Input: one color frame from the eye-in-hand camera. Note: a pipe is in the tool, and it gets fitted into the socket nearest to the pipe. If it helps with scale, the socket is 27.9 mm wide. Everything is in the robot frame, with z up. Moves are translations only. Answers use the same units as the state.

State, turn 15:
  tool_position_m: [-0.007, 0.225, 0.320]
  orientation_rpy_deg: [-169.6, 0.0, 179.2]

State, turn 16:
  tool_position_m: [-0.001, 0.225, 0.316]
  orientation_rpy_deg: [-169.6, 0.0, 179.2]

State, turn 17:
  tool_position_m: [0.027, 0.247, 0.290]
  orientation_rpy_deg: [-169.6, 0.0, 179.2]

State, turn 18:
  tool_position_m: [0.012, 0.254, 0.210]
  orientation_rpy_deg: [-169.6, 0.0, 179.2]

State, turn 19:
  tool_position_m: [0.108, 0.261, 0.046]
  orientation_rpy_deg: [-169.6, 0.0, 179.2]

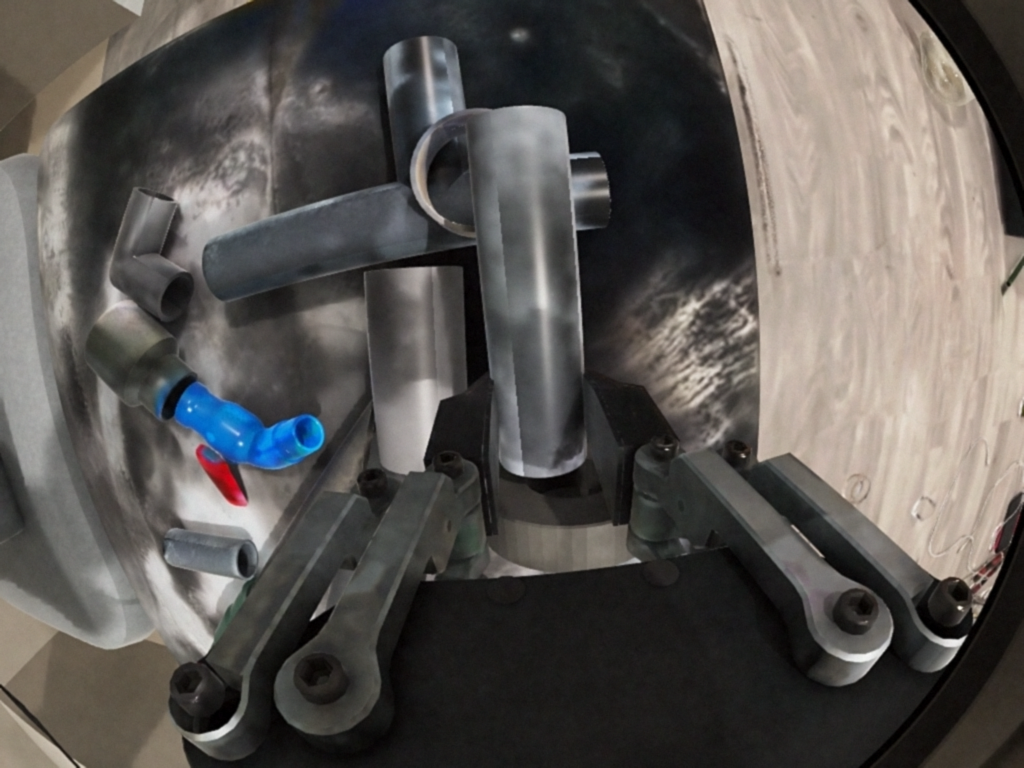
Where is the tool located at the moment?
[0.108, 0.261, 0.046]
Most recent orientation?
[-169.6, 0.0, 179.2]
